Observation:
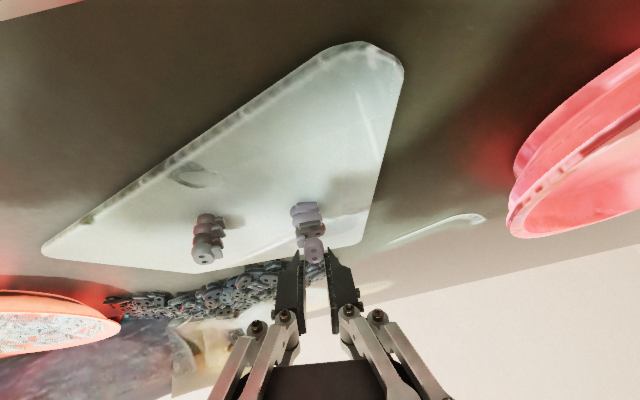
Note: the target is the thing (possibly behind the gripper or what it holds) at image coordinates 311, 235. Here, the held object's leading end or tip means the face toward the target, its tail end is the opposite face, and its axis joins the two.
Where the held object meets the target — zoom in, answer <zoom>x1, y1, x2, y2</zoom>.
<zoom>240, 200, 340, 300</zoom>
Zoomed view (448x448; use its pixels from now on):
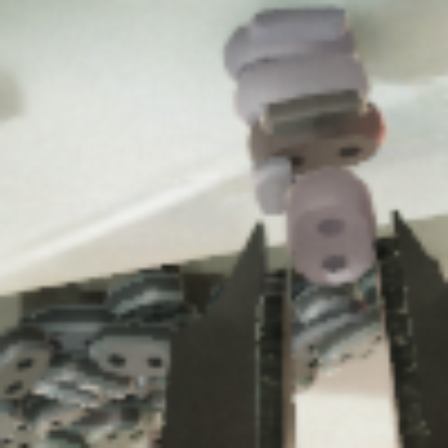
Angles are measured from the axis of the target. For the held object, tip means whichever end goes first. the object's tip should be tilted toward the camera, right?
yes
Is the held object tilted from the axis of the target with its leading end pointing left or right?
right
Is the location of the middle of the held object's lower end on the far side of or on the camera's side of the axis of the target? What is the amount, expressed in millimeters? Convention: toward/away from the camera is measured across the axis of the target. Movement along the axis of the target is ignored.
0 mm
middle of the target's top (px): [320, 156]
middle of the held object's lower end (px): [329, 208]
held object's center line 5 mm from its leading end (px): [331, 234]
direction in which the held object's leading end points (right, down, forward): [-0.08, -0.66, 0.74]
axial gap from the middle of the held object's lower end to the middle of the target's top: 9 mm
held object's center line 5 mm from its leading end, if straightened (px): [335, 238]
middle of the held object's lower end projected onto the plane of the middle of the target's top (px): [319, 157]
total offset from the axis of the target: 0 mm
